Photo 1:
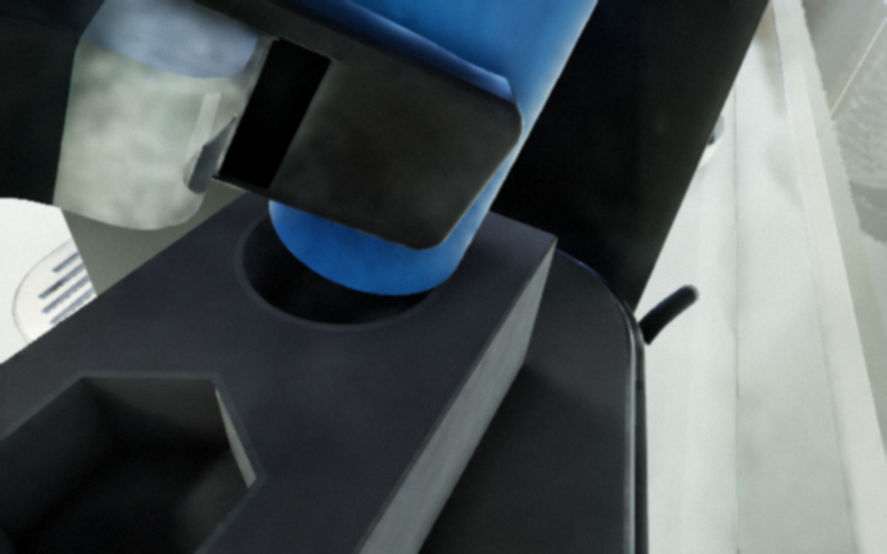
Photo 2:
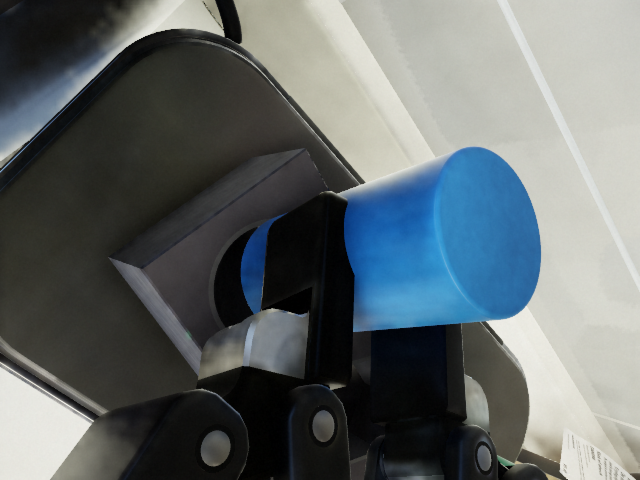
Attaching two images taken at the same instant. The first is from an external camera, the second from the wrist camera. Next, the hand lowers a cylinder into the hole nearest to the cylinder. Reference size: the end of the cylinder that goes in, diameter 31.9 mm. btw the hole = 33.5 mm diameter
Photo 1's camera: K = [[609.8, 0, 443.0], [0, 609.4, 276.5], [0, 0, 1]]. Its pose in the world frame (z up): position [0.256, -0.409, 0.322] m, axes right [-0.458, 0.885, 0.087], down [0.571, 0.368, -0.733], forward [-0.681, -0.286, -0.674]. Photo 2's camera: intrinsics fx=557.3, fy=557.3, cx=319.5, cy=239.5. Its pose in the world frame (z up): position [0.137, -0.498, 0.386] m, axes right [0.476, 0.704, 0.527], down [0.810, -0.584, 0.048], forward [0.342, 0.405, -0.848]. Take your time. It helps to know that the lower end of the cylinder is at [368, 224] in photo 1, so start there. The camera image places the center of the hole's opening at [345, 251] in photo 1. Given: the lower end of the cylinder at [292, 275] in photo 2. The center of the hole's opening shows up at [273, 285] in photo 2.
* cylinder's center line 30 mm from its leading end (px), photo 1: [428, 51]
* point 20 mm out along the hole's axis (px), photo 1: [342, 146]
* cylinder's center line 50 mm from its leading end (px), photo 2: [447, 243]
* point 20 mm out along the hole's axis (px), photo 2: [312, 295]
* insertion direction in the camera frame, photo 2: [-0.53, -0.05, 0.85]
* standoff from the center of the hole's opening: 6.4 mm
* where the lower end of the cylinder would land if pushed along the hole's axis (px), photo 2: [280, 272]
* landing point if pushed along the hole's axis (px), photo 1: [368, 254]
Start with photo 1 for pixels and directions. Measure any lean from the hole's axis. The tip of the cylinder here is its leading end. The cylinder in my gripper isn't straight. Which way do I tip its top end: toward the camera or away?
Away from the camera.
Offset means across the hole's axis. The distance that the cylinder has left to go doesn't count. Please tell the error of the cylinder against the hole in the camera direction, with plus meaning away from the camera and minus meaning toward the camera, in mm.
-0.7 mm
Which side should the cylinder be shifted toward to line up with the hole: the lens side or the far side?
the far side
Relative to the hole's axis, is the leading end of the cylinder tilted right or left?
left
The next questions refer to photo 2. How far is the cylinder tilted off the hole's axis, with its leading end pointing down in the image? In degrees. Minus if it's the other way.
14
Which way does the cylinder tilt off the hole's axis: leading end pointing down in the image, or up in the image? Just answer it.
down
